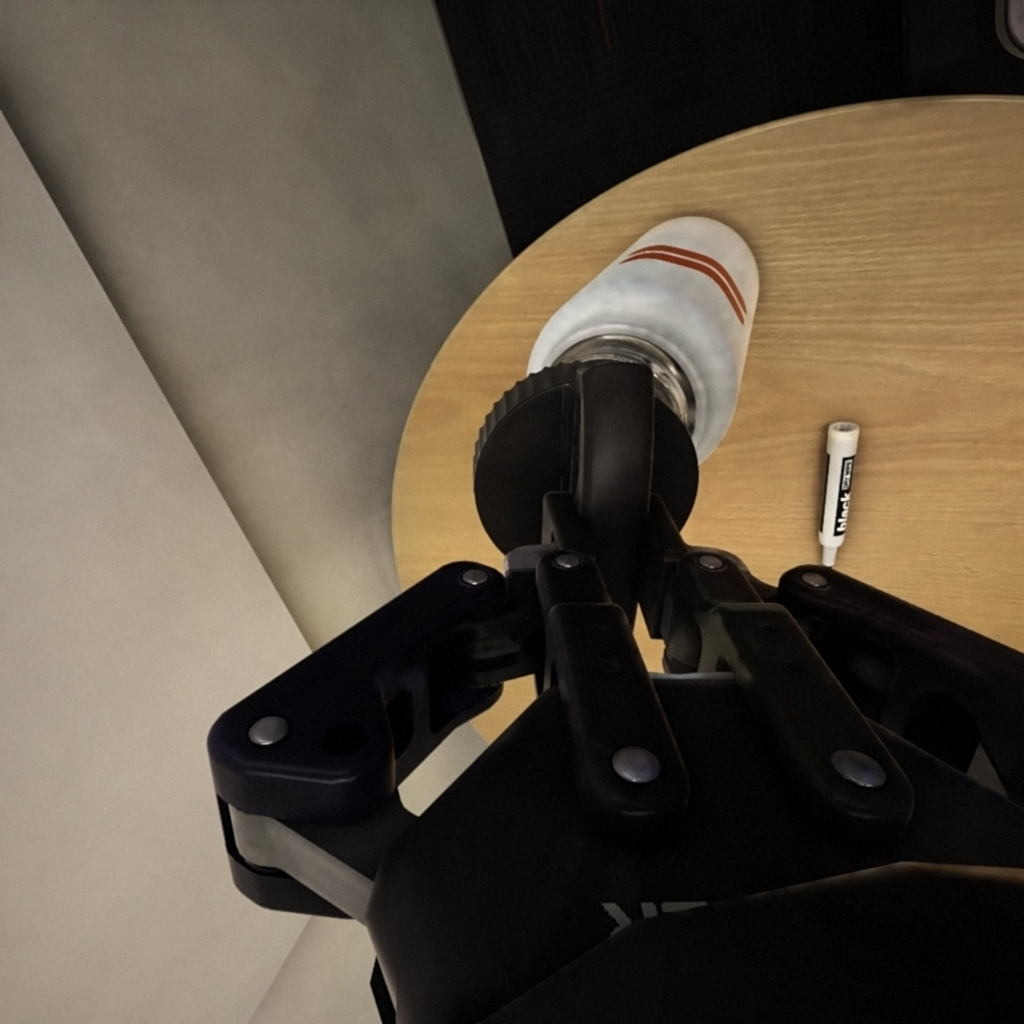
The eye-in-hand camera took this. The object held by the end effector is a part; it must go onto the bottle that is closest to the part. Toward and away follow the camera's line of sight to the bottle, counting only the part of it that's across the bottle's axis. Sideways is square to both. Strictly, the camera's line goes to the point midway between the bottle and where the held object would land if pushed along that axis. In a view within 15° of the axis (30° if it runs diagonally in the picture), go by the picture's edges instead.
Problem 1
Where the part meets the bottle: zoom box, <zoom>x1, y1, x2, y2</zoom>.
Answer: <zoom>390, 240, 800, 650</zoom>
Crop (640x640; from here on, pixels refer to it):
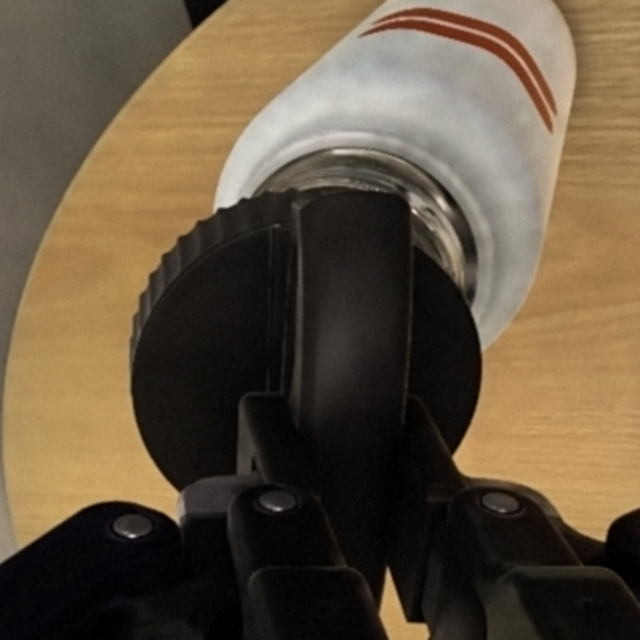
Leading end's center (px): (294, 348)
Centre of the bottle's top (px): (337, 292)
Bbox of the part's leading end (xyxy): [129, 186, 458, 490]
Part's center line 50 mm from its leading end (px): (330, 464)
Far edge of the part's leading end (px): (229, 482)
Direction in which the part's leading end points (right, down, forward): [-0.03, -0.45, 0.89]
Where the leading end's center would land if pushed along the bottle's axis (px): (340, 272)
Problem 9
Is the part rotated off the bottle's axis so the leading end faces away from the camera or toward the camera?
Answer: Away
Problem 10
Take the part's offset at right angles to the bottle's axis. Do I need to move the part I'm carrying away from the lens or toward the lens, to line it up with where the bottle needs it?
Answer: I need to move it away from the lens.
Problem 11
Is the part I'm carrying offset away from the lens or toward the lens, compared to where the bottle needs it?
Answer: It's offset toward the lens.
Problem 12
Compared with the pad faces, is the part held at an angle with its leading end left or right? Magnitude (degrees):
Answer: 0.0°
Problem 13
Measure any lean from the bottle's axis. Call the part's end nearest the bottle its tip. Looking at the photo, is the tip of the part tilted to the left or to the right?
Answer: To the left.
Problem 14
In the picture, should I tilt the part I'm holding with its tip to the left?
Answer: No
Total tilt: 22.5°
